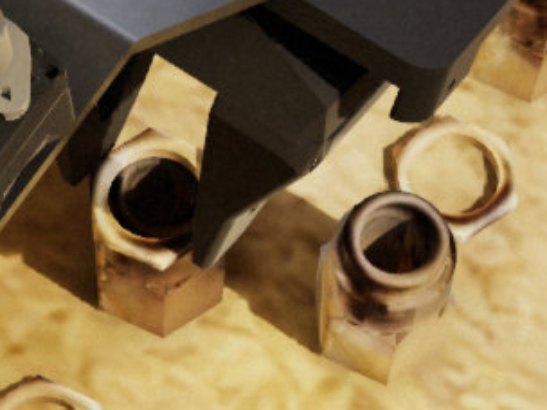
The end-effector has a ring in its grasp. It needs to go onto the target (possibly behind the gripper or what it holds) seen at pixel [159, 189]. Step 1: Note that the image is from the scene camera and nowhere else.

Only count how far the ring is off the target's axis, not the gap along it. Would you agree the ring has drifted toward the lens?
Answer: Yes
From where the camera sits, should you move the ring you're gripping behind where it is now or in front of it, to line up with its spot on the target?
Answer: Behind
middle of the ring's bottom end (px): (155, 201)
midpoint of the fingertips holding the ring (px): (151, 206)
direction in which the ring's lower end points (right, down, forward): [-0.01, 0.41, 0.91]
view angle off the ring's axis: 23°
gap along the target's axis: 2.8 mm
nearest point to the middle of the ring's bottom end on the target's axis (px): (159, 184)
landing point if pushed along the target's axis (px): (155, 207)
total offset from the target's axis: 3.8 mm
